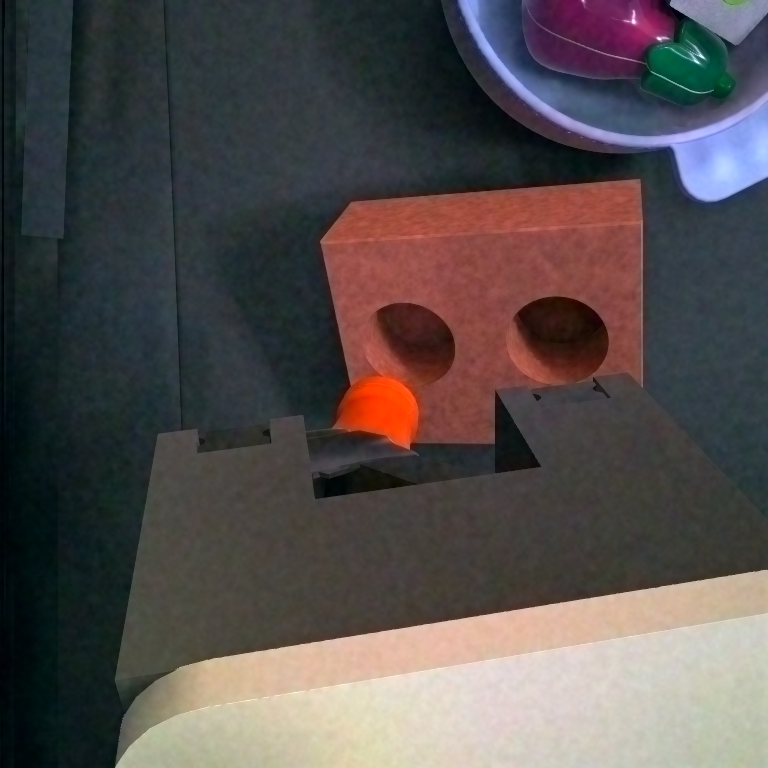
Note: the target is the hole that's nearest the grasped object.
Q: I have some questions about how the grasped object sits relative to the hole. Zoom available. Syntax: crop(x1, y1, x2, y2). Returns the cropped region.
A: crop(270, 250, 480, 460)
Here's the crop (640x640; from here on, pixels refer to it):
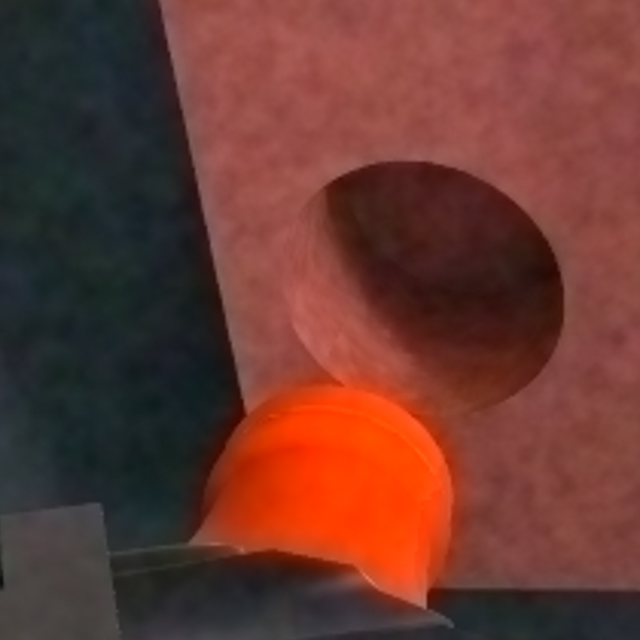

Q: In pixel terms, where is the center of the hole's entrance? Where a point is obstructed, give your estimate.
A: (421, 292)

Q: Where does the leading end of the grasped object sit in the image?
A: (336, 486)

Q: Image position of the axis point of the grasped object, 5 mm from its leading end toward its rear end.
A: (327, 515)

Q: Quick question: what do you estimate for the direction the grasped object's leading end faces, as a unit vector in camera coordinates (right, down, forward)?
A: [0.15, -0.46, 0.88]

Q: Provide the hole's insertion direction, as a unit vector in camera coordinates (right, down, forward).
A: [0.24, -0.52, 0.82]

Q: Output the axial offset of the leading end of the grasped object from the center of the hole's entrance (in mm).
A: 36.7

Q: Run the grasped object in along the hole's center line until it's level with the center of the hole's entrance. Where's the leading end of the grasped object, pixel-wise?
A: (428, 278)

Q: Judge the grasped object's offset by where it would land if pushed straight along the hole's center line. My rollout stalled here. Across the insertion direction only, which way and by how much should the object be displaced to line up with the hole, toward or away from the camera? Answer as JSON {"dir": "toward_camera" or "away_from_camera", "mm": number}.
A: {"dir": "away_from_camera", "mm": 1.8}

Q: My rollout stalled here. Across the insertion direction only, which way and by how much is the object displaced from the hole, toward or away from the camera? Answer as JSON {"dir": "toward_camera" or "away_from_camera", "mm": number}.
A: {"dir": "toward_camera", "mm": 1.8}

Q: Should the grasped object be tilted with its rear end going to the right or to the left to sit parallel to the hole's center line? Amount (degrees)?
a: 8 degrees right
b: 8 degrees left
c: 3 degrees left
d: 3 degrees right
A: c

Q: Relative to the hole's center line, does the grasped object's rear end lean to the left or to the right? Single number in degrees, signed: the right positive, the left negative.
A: +3

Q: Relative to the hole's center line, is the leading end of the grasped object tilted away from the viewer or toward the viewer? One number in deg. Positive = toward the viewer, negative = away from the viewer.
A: -6

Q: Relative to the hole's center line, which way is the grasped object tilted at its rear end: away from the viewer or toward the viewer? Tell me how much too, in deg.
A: 6 degrees toward
